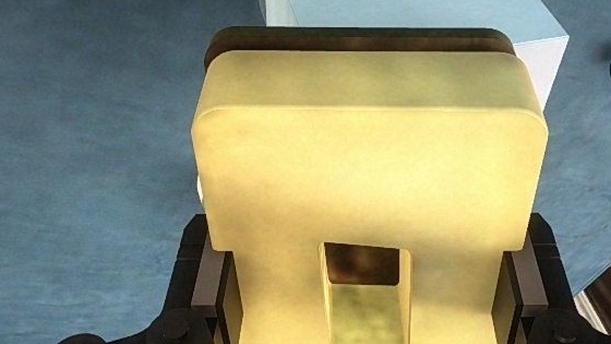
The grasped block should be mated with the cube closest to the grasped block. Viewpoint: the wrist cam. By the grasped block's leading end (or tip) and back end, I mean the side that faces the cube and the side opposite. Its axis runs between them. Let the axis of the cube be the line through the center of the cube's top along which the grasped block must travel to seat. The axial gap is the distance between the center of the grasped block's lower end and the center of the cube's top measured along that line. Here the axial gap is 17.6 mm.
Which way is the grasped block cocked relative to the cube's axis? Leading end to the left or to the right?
right

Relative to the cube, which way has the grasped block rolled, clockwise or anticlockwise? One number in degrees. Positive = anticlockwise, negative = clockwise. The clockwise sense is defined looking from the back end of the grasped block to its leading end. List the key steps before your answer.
Across its leading end, its midline runs from (232, 206) to (487, 206)
Matched to the cube, that would run from (232, 203) to (487, 209)
So it's rolled about 2° anticlockwise
Answer: 2

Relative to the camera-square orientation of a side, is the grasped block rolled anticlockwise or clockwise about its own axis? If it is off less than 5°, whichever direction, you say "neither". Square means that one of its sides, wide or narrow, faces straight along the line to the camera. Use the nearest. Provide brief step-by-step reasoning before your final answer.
Across its leading end, its midline runs from (232, 206) to (487, 206)
Square to the camera, that would run from (232, 207) to (488, 205)
So it's rolled about 1° clockwise
Answer: neither

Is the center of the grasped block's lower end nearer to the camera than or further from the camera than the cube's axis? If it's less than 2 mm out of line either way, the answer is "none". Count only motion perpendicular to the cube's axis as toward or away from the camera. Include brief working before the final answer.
Leading end at (359, 206), cube at (430, 148)
Gap along the axis ≈ 17.6 mm
Pushed straight on, it lands at (341, 158)
Its miss has a component of 26.3 px nearer to the camera
Scale that way ≈ 2.18 px/mm
Offset = 26.3 / 2.18 = 12.1 mm
Answer: nearer

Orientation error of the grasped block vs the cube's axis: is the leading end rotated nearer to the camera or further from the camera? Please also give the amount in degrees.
further, 14°
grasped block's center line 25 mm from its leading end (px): (360, 279)
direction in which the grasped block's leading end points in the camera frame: [0.01, -0.64, 0.76]
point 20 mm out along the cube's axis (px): (456, 200)
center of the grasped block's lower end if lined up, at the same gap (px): (453, 193)
